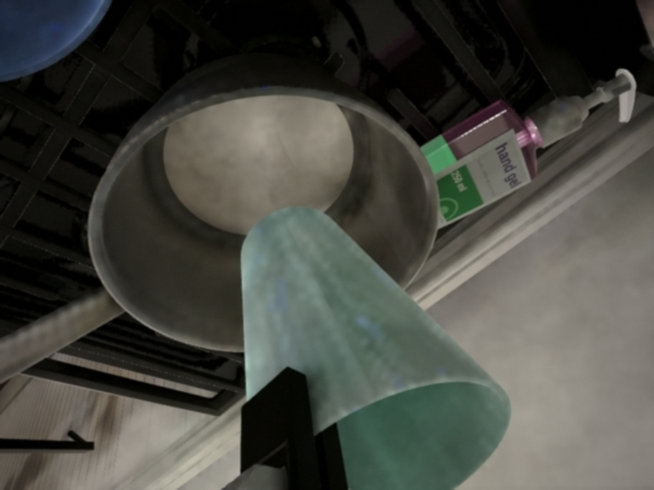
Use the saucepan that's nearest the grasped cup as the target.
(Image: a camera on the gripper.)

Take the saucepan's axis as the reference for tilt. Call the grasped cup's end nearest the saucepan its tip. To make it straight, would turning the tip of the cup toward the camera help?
Yes

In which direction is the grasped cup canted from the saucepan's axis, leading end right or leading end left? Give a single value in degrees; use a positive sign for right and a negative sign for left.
-7

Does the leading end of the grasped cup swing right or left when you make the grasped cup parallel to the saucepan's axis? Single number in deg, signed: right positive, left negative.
+7

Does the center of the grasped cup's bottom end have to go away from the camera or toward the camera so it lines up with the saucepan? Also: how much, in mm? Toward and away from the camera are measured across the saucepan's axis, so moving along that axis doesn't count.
Away, 7.6 mm

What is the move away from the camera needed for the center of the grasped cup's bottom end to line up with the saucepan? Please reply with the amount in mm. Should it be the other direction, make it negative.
+7.6
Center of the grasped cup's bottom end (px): (291, 248)
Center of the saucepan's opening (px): (277, 254)
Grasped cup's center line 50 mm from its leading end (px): (318, 309)
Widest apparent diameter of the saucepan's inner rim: 340 px
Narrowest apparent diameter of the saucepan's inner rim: 251 px
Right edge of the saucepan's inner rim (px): (432, 224)
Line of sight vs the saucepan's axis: 44 degrees
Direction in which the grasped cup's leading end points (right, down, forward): [-0.32, -0.55, 0.77]
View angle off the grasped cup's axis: 38 degrees
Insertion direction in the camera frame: [-0.20, -0.66, 0.72]
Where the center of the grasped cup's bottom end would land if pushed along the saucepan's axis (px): (289, 241)
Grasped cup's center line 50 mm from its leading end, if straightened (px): (306, 320)
